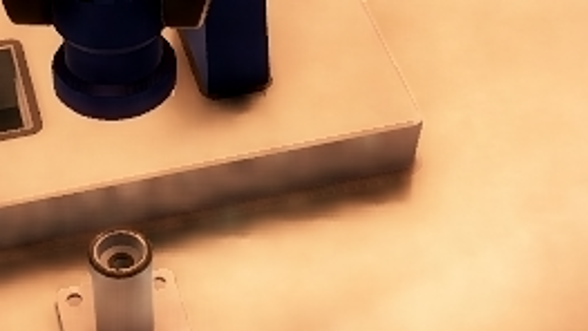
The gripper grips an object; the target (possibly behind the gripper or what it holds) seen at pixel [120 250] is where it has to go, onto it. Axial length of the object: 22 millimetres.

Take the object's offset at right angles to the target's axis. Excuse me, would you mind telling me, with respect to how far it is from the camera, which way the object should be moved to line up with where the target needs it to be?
Nearer the camera
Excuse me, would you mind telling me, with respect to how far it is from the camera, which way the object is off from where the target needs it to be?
Too far from the camera
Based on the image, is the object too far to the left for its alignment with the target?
No
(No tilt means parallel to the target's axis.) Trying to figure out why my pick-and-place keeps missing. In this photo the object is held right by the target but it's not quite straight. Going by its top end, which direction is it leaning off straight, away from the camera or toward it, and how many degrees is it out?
Away from the camera, 4°
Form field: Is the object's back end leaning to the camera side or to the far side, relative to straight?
The back end leans 4° to the far side.
